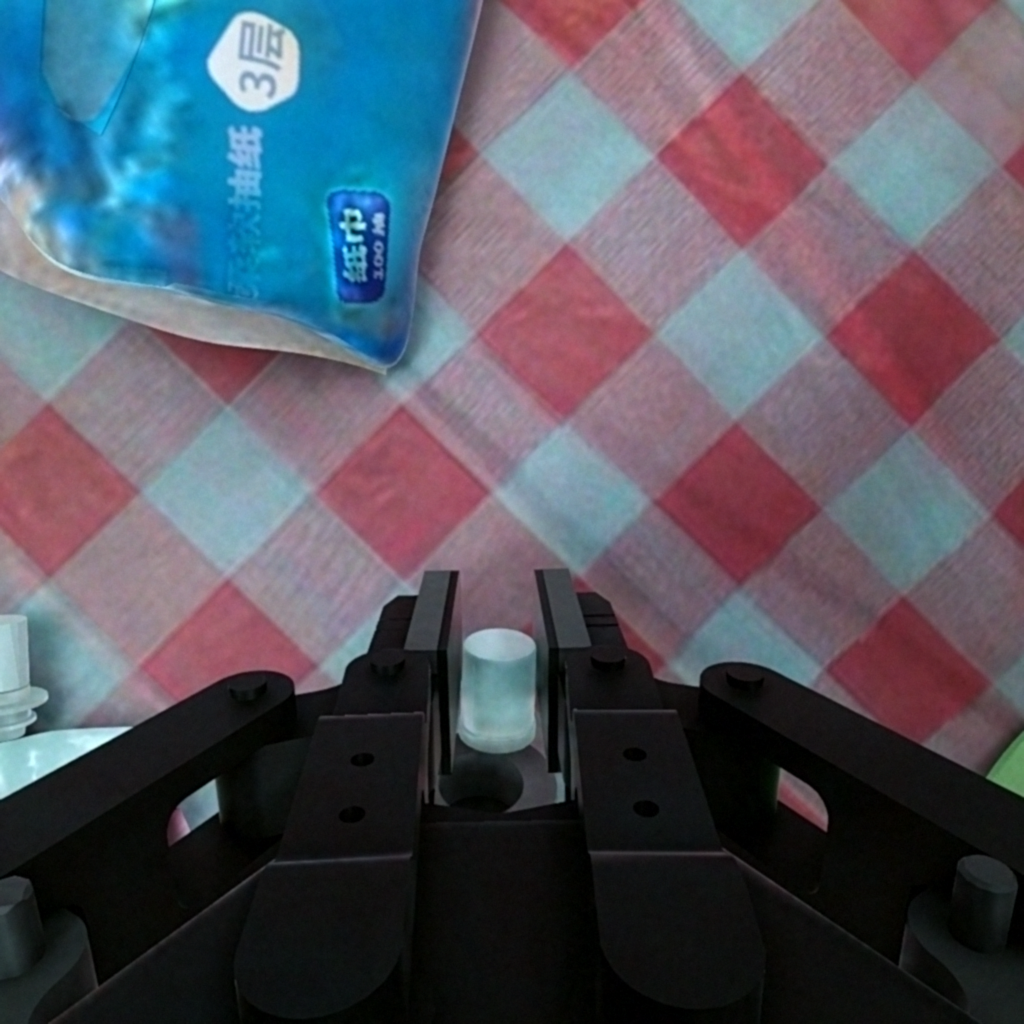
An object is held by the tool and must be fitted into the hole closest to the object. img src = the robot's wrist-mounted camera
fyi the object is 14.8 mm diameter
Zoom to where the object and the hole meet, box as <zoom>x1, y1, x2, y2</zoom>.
<zoom>360, 580, 640, 860</zoom>
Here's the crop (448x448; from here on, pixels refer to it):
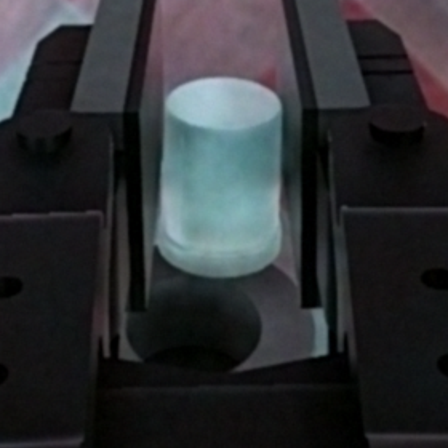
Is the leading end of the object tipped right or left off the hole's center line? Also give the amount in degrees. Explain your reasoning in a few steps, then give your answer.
Leading end at (219, 242)
10 mm back along its center line: (221, 169)
If it were straight, that would be at (222, 177)
The difference has a component of 1.3 px left
At about 8.45 px/mm, that's 1.3 / 8.45 = 0.2 mm
Its tail end leans asin(0.2 / 10) = 1° that way, so its leading end points right
Answer: right, 1 degree
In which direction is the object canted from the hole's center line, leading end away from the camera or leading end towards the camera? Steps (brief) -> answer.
If it were straight, the object would be seen about 49° from end-on
It's seen about 58° from end-on
Its tail end leans 58 - 49 = 9° away from the camera, so its leading end points towards the camera
Answer: towards
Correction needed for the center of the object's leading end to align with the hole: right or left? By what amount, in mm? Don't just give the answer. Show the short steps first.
Leading end at (219, 242), hole at (193, 324)
Gap along the axis ≈ 4.0 mm
Pushed straight in, it lands at (217, 267)
Its miss has a component of 21.5 px right
Scale that way ≈ 8.38 px/mm
Offset = 21.5 / 8.38 = 2.6 mm
Answer: left, 2.6 mm
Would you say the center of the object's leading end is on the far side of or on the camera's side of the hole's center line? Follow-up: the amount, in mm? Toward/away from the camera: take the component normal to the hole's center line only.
far side, 9.5 mm
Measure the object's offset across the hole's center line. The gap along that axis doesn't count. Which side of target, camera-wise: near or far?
Far.
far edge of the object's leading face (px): (220, 210)
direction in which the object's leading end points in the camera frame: [-0.03, 0.95, 0.30]
